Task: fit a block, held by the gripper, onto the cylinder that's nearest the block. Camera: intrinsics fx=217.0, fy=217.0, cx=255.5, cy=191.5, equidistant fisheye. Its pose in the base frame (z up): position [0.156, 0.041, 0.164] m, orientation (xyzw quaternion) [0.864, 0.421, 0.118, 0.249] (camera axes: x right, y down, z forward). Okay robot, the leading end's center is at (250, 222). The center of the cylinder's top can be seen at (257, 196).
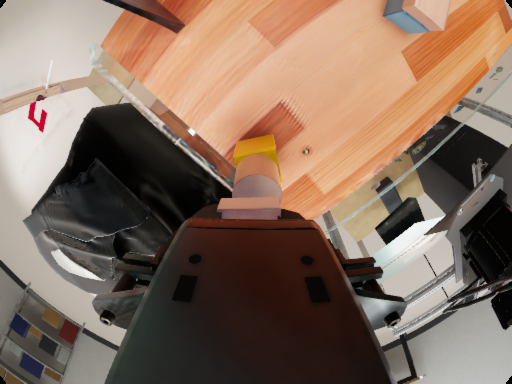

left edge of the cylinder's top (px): (231, 196)
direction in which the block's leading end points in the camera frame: [-0.01, -0.33, 0.94]
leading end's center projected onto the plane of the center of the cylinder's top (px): (250, 207)
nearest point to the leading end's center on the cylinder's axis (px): (257, 211)
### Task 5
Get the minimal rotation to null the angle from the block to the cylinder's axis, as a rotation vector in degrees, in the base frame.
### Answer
[8, 10, 0]
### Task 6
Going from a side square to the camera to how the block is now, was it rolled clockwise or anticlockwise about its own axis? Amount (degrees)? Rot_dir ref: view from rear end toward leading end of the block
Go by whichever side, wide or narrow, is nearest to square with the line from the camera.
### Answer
4 degrees anticlockwise
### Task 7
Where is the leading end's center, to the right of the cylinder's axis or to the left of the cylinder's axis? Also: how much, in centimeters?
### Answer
0.3 cm left
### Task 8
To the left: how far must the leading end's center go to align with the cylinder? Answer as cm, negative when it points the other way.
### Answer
-0.3
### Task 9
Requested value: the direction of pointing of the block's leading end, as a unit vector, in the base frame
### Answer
[0.17, -0.15, -0.98]
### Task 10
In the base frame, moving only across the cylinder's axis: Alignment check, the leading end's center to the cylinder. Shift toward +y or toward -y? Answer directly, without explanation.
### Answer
+y
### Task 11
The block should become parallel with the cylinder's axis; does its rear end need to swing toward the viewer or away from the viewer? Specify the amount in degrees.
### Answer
13 degrees away
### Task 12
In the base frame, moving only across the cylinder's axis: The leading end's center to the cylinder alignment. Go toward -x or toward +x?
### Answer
-x
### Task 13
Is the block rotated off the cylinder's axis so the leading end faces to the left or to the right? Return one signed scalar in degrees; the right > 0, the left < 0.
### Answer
0
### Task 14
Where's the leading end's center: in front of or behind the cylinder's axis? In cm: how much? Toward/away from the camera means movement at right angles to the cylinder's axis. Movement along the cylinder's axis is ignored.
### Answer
0.8 cm behind
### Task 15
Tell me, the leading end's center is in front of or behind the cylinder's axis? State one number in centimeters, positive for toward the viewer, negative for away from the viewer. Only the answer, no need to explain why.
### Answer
-0.8
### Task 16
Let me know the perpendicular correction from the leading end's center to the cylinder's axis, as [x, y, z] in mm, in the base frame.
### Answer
[-3.7, 7.6, 0.0]
